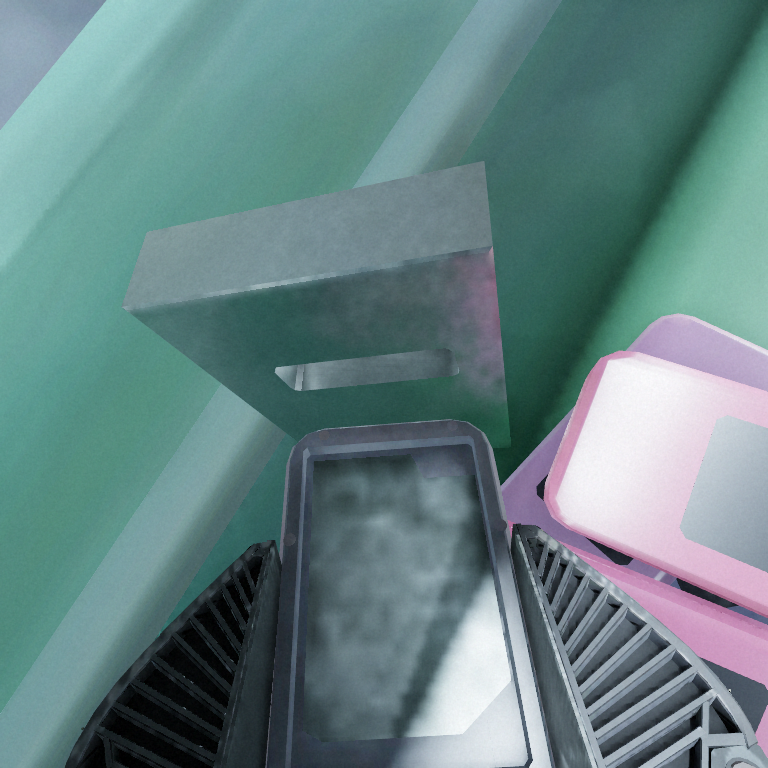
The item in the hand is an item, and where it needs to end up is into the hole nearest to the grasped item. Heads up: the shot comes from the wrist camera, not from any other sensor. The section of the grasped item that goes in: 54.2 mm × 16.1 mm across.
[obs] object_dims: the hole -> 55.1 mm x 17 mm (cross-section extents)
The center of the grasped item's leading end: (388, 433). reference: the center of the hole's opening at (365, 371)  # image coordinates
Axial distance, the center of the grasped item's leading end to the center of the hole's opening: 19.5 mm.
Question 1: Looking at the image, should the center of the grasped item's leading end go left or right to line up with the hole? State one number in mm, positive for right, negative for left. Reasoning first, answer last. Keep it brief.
Leading end at (388, 433), hole at (365, 371)
Gap along the axis ≈ 19.5 mm
Pushed straight in, it lands at (389, 372)
Its miss has a component of 24.1 px right
Scale that way ≈ 3.31 px/mm
Offset = 24.1 / 3.31 = 7.3 mm
Answer: -7.3
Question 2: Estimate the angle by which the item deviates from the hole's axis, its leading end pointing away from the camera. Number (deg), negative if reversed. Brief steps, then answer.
If it were straight, the item would be seen about 70° from end-on
It's seen about 60° from end-on
Its tail end leans 70 - 60 = 10° closer to the camera, so its leading end points farther from the camera
Answer: 10
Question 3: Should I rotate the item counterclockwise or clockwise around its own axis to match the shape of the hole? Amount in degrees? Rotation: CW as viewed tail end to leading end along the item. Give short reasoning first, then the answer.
Across its leading end, its midline runs from (310, 439) to (466, 427)
Matched to the hole, that would run from (314, 446) to (466, 419)
So it's rolled about 12° clockwise
Answer: Counterclockwise, 12°
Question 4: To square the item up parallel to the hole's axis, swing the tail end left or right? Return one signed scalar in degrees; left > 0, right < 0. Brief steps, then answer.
Leading end at (388, 433)
50 mm back along its center line: (400, 631)
If it were straight, that would be at (382, 633)
The difference has a component of 15.9 px right
At about 4.38 px/mm, that's 15.9 / 4.38 = 3.6 mm
Its tail end leans asin(3.6 / 50) = 4° that way, so its leading end points left
Answer: 4
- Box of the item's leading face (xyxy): [307, 415, 467, 450]
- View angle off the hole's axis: 62°
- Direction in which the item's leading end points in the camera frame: [-0.05, -0.81, 0.58]
